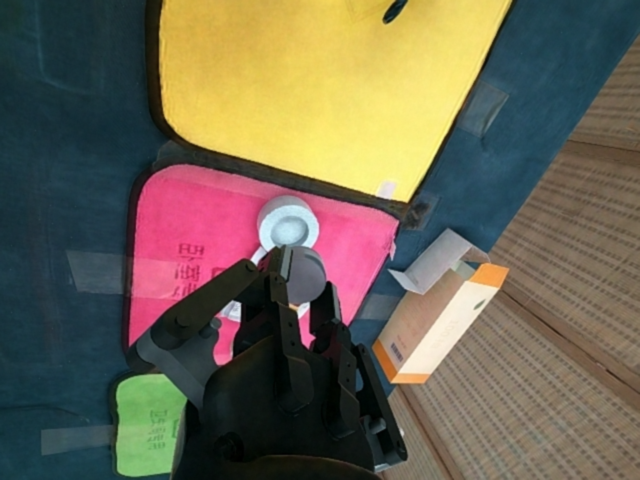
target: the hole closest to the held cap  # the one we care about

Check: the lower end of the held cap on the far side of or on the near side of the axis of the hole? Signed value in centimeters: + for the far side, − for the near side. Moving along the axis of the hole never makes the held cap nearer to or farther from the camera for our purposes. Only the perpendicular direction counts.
-1.3

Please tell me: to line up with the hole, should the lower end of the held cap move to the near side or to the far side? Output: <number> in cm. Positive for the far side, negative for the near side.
1.3

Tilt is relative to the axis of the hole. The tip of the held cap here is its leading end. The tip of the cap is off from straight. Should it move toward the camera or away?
toward

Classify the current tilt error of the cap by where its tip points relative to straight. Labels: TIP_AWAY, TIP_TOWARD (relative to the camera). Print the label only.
TIP_AWAY

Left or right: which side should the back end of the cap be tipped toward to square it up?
Right
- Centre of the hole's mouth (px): [290, 233]
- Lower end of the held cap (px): [298, 268]
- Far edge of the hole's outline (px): [295, 248]
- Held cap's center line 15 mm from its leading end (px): [299, 278]
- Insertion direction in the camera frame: [-0.27, -0.49, 0.83]
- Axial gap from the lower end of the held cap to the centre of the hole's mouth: 7.7 cm
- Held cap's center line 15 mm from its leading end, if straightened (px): [303, 280]
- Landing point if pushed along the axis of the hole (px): [282, 224]
